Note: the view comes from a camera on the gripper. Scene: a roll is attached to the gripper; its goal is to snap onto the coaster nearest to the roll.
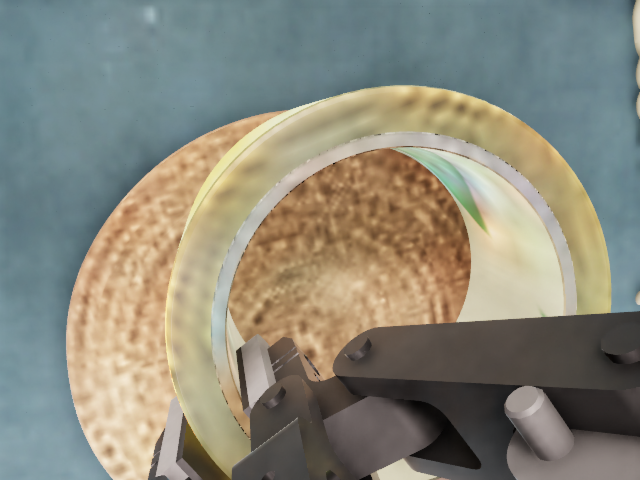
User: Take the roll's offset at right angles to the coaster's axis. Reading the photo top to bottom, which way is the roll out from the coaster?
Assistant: Toward the top
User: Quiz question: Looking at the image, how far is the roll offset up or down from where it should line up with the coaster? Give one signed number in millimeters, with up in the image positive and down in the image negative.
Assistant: +30 mm
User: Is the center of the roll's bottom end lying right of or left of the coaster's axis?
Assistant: right
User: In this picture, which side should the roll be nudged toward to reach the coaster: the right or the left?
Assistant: It should be nudged toward the left.
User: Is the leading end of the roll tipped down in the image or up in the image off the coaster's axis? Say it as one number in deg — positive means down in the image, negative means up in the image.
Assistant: -1
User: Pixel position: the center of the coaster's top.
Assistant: [316, 351]
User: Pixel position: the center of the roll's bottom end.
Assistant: [351, 271]
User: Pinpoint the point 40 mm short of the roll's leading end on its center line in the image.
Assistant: [390, 312]
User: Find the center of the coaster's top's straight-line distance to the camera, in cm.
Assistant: 19.5 cm
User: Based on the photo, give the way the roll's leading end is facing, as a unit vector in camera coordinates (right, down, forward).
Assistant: [-0.17, -0.18, 0.97]
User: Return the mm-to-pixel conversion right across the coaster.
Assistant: 3.0
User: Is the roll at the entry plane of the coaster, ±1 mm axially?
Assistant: no
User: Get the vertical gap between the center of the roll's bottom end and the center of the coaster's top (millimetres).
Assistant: 15 mm
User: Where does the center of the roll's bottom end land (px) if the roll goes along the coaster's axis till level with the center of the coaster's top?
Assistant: [342, 262]
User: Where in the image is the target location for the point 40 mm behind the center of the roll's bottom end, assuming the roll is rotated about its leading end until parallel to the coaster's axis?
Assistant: [387, 308]
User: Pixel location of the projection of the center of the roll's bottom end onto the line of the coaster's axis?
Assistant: [323, 368]
